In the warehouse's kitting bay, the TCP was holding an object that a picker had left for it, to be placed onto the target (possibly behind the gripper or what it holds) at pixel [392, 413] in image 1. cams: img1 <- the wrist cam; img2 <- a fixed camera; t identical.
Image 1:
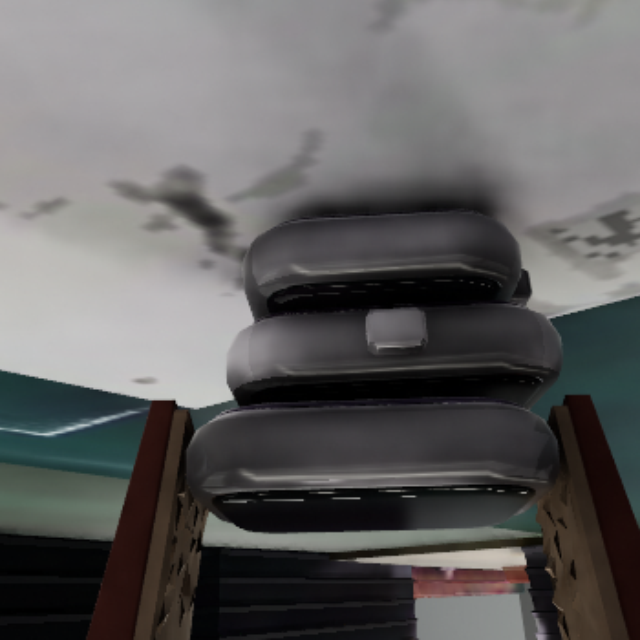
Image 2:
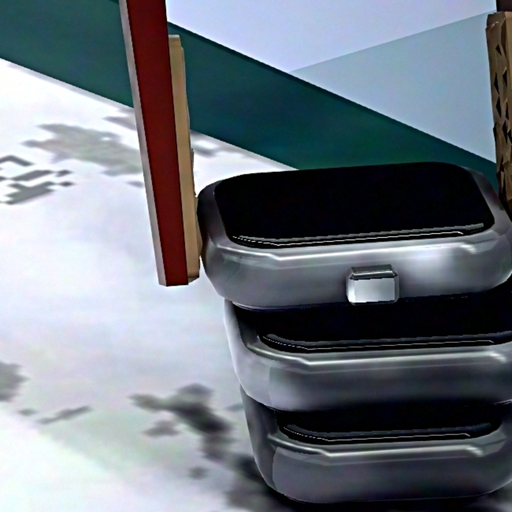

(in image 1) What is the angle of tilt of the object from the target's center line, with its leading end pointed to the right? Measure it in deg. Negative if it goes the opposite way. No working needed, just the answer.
1

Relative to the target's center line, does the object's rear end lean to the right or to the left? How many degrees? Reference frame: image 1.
1° left

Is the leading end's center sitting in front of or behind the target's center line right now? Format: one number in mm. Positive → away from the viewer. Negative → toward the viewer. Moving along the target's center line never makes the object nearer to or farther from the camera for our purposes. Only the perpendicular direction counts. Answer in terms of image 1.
-5.0

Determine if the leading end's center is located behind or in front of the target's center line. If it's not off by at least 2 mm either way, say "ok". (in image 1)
In front

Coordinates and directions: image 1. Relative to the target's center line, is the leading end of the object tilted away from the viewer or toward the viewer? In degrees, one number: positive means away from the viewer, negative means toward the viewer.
2

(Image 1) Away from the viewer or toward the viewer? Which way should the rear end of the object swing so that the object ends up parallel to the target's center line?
Away

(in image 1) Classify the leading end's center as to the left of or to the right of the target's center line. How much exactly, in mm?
4.0 mm left

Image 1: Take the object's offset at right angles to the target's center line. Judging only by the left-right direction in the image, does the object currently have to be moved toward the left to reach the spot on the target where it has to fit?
No
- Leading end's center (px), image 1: (367, 420)
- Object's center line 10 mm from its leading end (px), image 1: (370, 487)
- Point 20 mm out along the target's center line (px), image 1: (403, 548)
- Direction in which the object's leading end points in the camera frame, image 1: [-0.02, -0.87, 0.49]
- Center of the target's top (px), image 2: (382, 299)
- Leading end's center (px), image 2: (353, 279)
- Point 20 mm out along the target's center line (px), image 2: (383, 186)
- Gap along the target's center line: 1.8 mm
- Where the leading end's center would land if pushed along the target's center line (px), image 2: (353, 289)
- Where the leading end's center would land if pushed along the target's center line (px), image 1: (366, 408)
